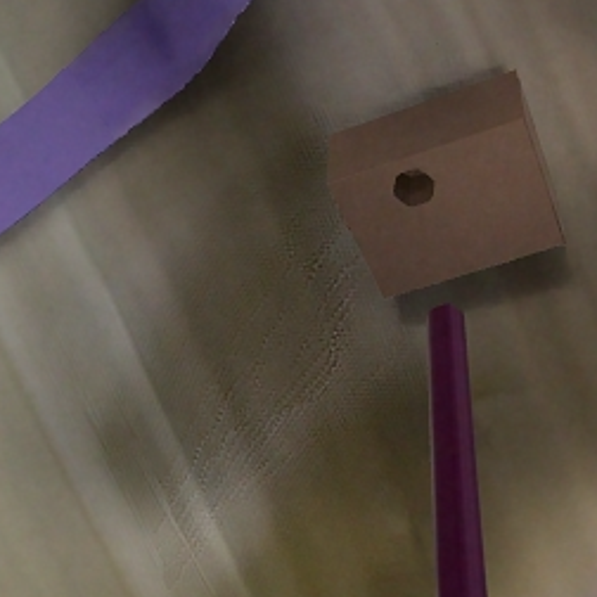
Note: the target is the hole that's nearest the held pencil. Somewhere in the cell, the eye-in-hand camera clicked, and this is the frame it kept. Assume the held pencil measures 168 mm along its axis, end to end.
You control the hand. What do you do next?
Swing the held pencil's tail end 4° farther from the camera, pivoting on its leading end. Move the held pencil 6 mm left and 3 mm closer to the camera. Then guide it straight in.
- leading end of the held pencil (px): (445, 318)
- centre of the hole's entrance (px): (413, 188)
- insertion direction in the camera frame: [-0.01, -0.70, 0.71]
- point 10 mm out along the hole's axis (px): (414, 211)
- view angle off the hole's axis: 32°
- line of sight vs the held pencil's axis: 35°
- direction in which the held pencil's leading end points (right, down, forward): [-0.01, -0.65, 0.76]
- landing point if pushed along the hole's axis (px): (439, 199)
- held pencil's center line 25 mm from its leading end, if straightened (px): (449, 401)
